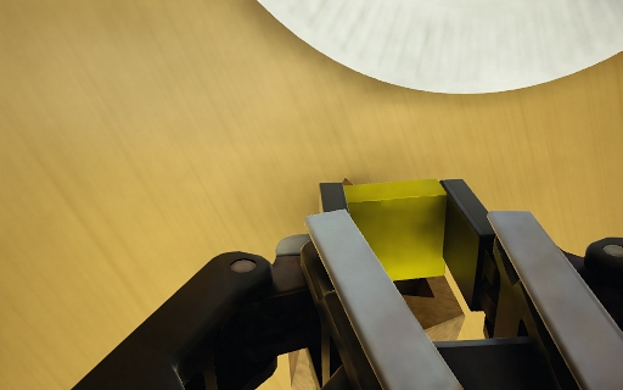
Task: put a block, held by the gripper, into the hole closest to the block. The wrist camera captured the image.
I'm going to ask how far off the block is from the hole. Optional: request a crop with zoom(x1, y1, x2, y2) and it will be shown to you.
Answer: zoom(290, 160, 520, 390)
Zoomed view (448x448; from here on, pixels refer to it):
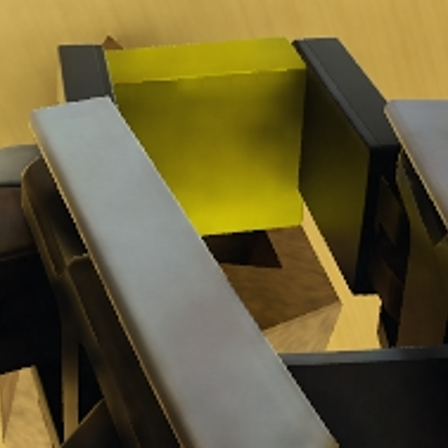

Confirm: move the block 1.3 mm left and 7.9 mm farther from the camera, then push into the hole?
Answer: Not yet. Tilt the block's tail end 12° right, pivoting on its leading end. Twist it 3° clockwise, as seen from its tail end. Then make that move, and push it straight in.

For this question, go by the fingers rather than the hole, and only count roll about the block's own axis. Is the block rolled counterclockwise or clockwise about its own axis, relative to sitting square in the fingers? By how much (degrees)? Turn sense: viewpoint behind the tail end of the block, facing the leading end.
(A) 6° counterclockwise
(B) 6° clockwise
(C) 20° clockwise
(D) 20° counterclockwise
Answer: A

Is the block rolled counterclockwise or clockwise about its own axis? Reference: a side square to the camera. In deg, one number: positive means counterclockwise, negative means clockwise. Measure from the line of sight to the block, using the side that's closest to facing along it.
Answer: 17
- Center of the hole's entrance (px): (178, 234)
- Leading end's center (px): (191, 216)
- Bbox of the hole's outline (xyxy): [75, 201, 283, 269]
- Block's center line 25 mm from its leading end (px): (196, 70)
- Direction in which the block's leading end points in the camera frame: [0.02, 0.91, 0.40]
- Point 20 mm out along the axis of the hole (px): (207, 132)
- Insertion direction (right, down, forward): [-0.18, 0.88, 0.44]
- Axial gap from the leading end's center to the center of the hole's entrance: 9.0 mm
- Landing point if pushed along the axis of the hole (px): (178, 262)
